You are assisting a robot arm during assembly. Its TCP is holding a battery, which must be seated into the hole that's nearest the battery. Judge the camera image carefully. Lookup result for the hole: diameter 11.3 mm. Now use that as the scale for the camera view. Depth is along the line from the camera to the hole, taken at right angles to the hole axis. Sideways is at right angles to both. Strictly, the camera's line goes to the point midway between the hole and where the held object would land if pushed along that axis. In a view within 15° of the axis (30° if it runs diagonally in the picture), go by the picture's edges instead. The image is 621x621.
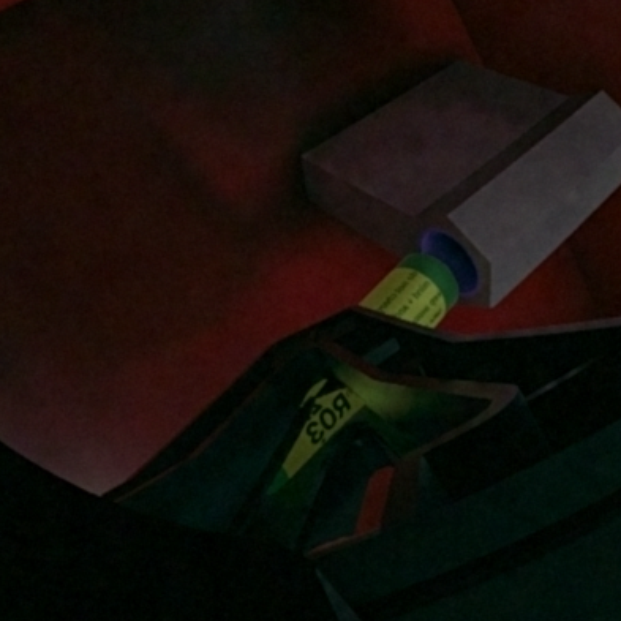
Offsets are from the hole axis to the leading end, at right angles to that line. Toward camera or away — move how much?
1.8 mm toward the camera.
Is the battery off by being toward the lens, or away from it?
Away from the lens, 1.8 mm.
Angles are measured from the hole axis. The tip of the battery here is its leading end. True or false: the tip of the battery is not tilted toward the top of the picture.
False
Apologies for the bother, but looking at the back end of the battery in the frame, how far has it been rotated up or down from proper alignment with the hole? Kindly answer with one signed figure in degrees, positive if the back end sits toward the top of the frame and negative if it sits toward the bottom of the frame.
-6.9°
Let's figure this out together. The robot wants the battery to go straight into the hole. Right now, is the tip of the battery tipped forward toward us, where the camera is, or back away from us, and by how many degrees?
Back away from us, 7.5 degrees.
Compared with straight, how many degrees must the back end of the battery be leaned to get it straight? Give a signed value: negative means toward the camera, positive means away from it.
+7.5°
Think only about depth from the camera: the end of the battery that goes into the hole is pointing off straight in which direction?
Away from the camera
